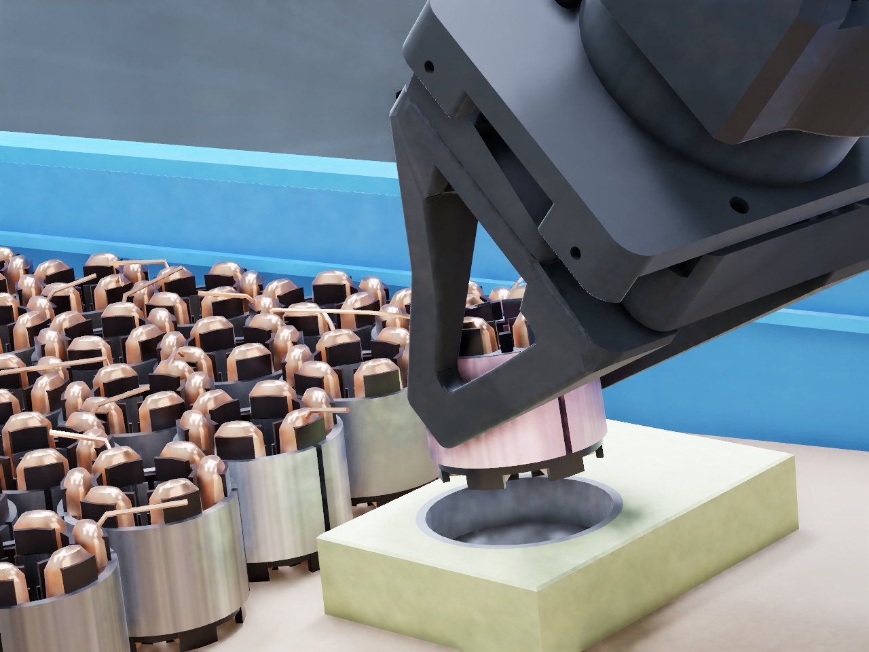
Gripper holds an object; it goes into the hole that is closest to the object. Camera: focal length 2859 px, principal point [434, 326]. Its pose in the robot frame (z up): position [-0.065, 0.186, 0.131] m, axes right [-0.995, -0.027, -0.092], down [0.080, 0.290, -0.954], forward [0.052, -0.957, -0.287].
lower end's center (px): [522, 465]
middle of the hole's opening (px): [519, 510]
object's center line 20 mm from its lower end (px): [508, 372]
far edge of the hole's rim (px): [516, 478]
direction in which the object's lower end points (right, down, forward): [0.15, 0.97, 0.20]
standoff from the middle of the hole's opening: 7.2 mm
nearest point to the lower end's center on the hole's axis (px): [516, 477]
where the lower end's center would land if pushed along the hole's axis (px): [525, 497]
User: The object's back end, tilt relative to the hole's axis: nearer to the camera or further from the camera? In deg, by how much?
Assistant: further, 5 degrees
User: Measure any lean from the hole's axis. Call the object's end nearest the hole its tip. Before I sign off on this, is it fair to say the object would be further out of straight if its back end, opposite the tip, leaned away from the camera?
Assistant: Yes
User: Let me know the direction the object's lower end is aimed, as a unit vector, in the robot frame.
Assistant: [-0.06, 0.08, -0.99]
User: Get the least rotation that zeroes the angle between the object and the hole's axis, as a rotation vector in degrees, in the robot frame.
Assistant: [-5, -4, 0]
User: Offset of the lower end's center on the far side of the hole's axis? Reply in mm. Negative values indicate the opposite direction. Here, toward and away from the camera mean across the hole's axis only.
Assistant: 7.0
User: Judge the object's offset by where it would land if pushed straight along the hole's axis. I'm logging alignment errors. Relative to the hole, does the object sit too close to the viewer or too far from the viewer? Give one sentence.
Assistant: It sits too far from the viewer.
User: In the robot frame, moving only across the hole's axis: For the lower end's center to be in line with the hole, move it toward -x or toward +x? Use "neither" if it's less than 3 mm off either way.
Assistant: neither
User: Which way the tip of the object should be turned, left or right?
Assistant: It should be turned to the left.
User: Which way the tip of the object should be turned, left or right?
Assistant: It should be turned to the left.
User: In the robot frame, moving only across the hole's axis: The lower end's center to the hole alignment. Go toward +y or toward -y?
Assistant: +y
